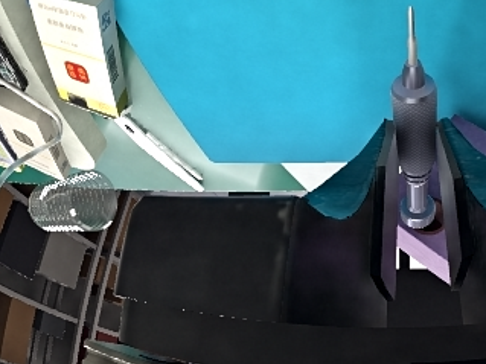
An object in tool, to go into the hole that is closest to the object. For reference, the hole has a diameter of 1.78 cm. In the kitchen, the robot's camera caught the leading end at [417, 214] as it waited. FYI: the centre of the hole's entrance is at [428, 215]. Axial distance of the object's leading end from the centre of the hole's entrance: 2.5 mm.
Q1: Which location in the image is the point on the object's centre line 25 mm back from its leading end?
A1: [417, 185]
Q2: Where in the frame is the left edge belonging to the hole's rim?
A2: [411, 215]
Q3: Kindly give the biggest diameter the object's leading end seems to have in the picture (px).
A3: 34
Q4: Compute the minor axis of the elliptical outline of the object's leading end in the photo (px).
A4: 29
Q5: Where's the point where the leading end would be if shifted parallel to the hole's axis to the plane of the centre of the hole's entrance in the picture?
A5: [417, 216]
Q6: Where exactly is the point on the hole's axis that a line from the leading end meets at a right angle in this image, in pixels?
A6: [428, 213]
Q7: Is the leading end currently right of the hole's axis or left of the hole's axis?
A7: Left
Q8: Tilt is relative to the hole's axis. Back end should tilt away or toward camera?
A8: toward
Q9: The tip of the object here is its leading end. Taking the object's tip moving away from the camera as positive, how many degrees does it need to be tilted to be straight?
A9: 7°
